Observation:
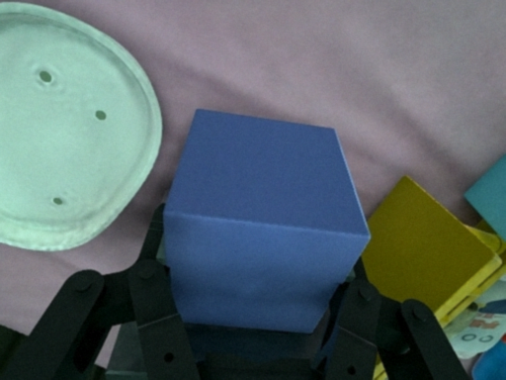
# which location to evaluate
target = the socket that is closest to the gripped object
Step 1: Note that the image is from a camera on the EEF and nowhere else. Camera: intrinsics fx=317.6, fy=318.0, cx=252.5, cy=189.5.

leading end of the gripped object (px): (244, 266)
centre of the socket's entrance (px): (241, 271)
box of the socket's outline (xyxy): [166, 222, 312, 335]
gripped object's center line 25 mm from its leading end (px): (251, 236)
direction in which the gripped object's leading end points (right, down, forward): [-0.15, 0.74, 0.66]
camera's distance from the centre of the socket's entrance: 18.0 cm
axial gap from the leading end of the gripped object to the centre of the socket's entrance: 5 mm
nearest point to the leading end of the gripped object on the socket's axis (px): (243, 265)
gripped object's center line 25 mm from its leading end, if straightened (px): (251, 232)
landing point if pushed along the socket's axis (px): (243, 272)

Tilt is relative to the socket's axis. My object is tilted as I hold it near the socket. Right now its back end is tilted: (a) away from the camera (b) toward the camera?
b

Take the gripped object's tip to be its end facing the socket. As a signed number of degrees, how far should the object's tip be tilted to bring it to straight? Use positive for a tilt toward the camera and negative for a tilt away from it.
+5°

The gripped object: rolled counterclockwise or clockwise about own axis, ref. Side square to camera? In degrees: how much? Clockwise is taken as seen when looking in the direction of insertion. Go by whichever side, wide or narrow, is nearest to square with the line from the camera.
9 degrees counterclockwise

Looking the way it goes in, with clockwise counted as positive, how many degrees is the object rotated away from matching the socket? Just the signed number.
+2

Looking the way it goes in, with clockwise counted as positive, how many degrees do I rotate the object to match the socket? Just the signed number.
-2
